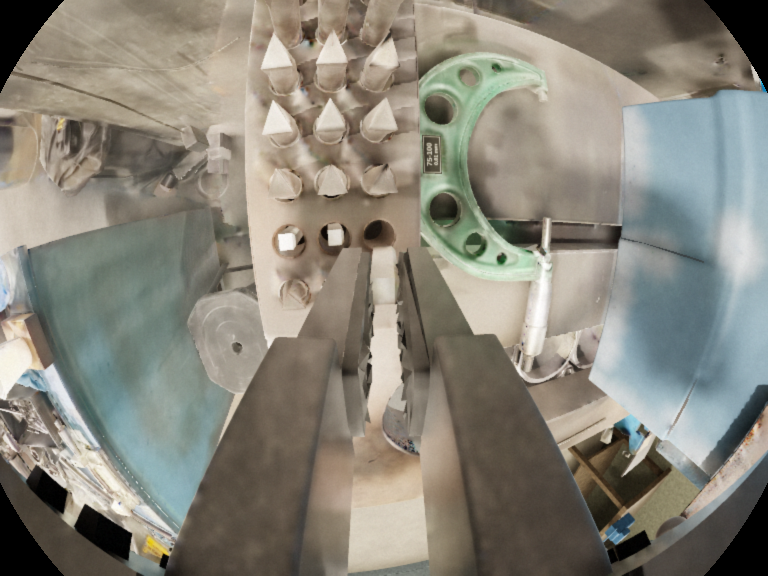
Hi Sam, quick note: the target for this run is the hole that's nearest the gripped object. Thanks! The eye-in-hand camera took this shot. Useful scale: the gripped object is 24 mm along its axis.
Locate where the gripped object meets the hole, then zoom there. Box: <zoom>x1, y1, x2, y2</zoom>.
<zoom>300, 180, 440, 320</zoom>
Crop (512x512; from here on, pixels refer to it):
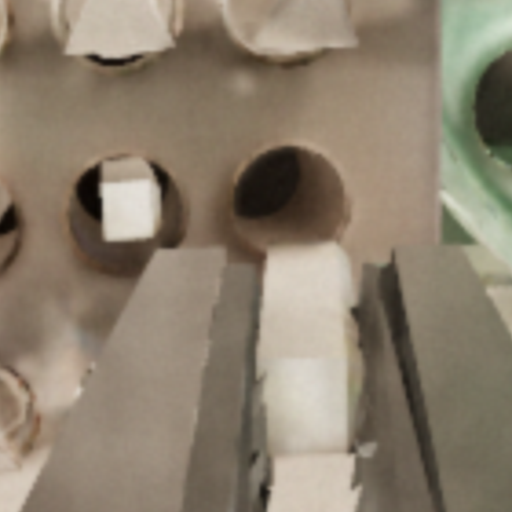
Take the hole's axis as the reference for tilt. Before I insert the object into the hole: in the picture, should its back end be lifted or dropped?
Lifted
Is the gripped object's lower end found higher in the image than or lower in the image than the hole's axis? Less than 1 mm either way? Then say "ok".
lower
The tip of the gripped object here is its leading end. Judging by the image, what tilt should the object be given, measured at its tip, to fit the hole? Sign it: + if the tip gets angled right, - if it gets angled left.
-10°
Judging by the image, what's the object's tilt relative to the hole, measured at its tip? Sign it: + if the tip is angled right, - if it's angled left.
10°
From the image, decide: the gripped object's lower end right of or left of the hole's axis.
left
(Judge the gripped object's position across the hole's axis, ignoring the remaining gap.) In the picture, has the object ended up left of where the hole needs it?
Yes
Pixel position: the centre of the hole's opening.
(290, 202)
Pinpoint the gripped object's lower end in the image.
(308, 278)
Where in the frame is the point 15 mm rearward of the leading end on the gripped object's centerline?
(309, 351)
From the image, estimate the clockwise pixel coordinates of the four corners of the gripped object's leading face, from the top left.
(268, 241), (348, 240), (348, 314), (270, 315)
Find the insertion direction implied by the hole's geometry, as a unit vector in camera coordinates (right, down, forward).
[-0.18, -0.30, 0.94]
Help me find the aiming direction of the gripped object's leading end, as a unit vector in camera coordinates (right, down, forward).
[0.00, -0.41, 0.91]
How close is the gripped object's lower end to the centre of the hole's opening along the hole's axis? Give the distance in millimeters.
Unclear when looking along the axis: about 25 to 37 mm. A side view would settle it.
